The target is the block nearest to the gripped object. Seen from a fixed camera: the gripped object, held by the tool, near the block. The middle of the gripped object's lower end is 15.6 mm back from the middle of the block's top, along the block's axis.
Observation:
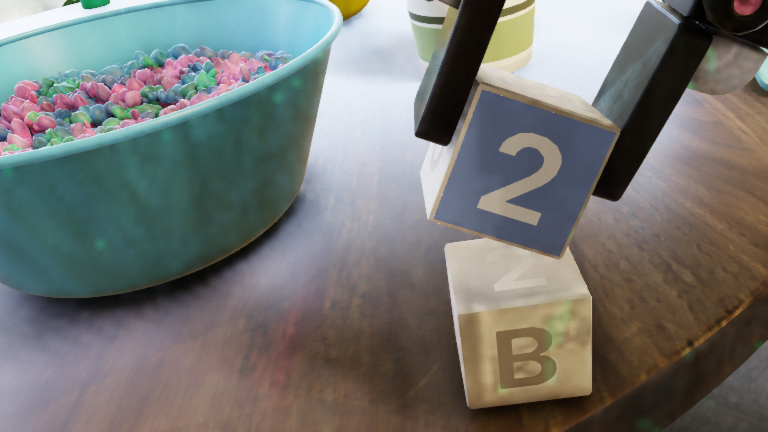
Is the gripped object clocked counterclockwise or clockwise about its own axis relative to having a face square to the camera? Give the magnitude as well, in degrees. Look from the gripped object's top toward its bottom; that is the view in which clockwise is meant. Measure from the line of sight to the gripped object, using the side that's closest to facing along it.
15 degrees counterclockwise

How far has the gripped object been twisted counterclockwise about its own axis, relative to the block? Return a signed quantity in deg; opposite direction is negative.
-1

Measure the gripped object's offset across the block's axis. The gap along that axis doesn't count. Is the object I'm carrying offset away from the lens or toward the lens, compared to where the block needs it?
It's offset toward the lens.

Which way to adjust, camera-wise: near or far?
Far.

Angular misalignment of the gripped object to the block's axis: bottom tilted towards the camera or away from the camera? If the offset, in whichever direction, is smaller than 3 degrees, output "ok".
towards

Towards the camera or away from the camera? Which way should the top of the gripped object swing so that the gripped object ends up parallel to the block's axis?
towards

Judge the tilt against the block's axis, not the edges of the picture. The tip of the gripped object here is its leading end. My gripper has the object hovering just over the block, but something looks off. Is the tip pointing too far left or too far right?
Too far left.

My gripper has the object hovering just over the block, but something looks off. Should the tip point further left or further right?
Further right.
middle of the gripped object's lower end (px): (484, 215)
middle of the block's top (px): (512, 266)
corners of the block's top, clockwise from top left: (443, 241), (560, 225), (593, 296), (456, 314)
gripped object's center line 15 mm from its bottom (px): (510, 153)
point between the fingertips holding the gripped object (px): (510, 154)
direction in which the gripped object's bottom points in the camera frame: [-0.31, 0.88, 0.35]
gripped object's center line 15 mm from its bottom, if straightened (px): (479, 154)
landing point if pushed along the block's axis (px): (490, 273)
